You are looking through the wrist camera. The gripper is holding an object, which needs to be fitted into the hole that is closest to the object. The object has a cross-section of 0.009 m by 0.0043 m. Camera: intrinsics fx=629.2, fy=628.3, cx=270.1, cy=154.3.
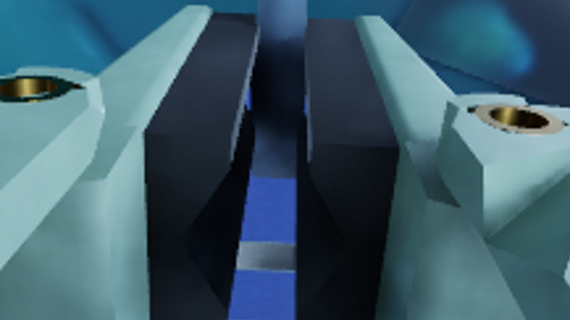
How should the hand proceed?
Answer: Tilt the object's back end 5° further from the camera, pivoting on its leading end. Shift the object 2.2 mm further from the camera. Then guide it straight in.

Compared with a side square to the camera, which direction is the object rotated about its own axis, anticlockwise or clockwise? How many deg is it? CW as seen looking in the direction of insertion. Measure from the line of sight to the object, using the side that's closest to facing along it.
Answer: Clockwise, 1°
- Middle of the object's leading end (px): (274, 171)
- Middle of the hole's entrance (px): (266, 256)
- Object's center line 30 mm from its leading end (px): (281, 19)
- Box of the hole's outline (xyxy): [235, 242, 296, 270]
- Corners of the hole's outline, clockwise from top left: (237, 242), (295, 245), (296, 270), (235, 267)
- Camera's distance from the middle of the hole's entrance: 12.9 cm
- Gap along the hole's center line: 22.8 mm
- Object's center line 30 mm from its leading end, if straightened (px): (283, 11)
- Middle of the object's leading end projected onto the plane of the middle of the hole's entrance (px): (269, 263)
